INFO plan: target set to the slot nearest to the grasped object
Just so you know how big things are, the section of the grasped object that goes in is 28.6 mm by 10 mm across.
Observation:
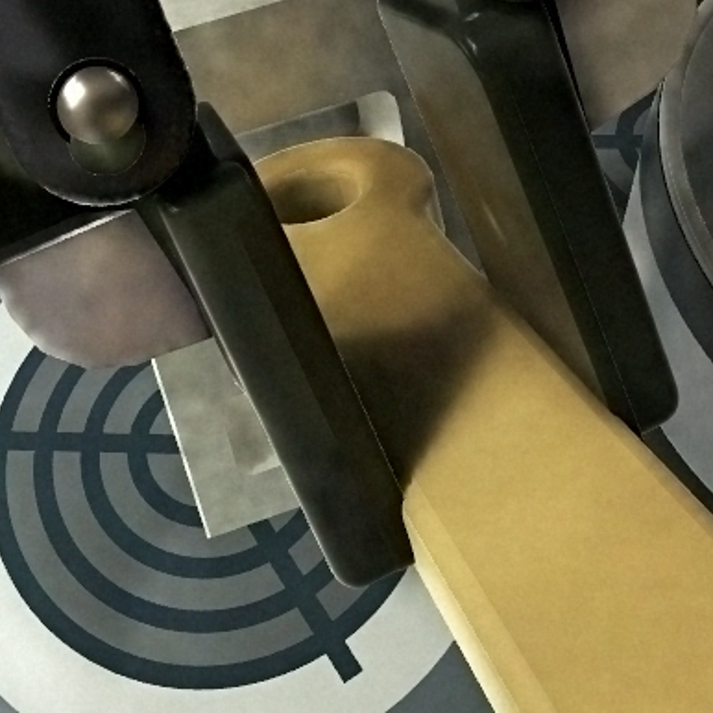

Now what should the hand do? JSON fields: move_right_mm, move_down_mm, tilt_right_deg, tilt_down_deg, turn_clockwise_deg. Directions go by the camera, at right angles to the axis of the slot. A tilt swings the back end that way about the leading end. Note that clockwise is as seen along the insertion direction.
{"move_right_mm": 0.0, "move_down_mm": -0.8, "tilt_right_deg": -1, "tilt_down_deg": 0, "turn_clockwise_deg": 4}

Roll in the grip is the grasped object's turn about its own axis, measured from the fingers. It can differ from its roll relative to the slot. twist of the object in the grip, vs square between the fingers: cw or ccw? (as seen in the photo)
cw
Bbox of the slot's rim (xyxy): [148, 86, 411, 258]
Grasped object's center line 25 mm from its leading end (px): (350, 268)
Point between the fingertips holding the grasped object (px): (470, 438)
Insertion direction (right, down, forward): [-0.24, -0.39, 0.89]
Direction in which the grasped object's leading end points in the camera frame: [-0.26, -0.39, 0.89]
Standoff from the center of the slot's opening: 0 mm
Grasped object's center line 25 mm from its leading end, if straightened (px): (346, 269)
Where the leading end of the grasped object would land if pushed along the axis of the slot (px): (284, 178)
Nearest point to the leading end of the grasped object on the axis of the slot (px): (285, 174)
